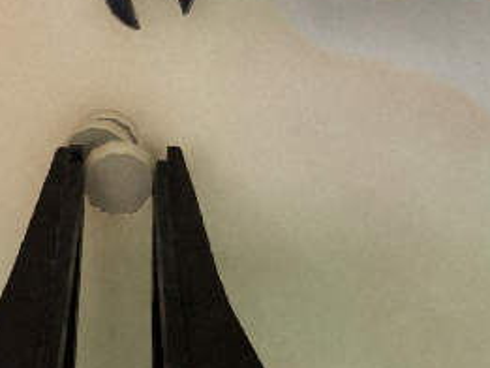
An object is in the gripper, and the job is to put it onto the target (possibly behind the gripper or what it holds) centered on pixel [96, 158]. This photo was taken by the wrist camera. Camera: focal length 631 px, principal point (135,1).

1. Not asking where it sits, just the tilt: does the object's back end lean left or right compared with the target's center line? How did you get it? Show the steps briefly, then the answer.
Leading end at (119,173)
10 mm back along its center line: (118,198)
If it were straight, that would be at (113,197)
The difference has a component of 4.6 px right
At about 5.04 px/mm, that's 4.6 / 5.04 = 0.9 mm
Its back end leans asin(0.9 / 10) = 5° that way, so its leading end points left
Answer: right
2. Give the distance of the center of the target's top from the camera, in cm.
14.2 cm
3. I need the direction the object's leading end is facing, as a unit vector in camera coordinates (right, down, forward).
[-0.01, -0.22, 0.98]
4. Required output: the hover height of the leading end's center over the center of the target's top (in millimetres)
3.0
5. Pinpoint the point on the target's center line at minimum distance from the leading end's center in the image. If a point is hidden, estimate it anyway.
(94,165)
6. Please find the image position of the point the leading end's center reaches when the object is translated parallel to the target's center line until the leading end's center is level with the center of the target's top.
(120,167)
